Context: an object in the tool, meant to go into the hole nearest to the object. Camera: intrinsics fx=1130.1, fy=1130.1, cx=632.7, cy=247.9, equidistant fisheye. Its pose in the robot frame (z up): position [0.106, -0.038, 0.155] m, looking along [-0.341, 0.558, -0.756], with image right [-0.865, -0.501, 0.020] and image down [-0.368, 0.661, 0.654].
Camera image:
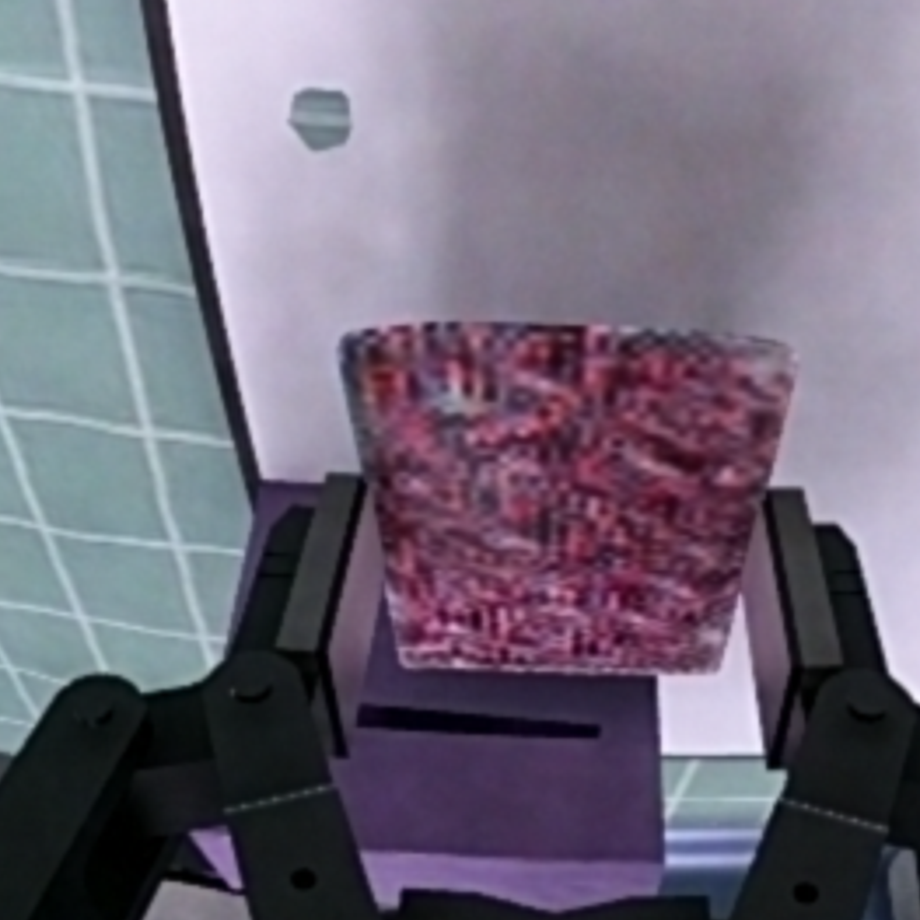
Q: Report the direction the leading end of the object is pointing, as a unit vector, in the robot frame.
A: [-0.45, 0.89, 0.00]
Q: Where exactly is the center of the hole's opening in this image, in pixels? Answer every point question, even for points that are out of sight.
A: [442, 721]
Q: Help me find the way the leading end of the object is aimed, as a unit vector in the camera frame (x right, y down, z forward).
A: [-0.06, 0.76, 0.65]
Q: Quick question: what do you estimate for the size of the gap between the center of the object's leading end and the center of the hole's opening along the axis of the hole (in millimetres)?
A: 19.2 mm
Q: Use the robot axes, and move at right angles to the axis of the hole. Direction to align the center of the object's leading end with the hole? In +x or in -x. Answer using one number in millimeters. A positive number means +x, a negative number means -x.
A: 19.9
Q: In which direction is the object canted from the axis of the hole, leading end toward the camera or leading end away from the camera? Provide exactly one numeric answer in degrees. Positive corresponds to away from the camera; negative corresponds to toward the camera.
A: 0
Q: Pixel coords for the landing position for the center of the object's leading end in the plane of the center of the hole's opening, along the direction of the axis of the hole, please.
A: [558, 716]
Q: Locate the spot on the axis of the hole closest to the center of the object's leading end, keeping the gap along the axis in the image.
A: [435, 676]
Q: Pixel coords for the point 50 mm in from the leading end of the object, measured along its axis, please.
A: [563, 510]
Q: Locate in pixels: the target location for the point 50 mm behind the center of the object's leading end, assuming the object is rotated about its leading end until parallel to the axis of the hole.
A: [567, 510]
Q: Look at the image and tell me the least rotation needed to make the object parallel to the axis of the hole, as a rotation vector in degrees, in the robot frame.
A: [0, 0, -1]
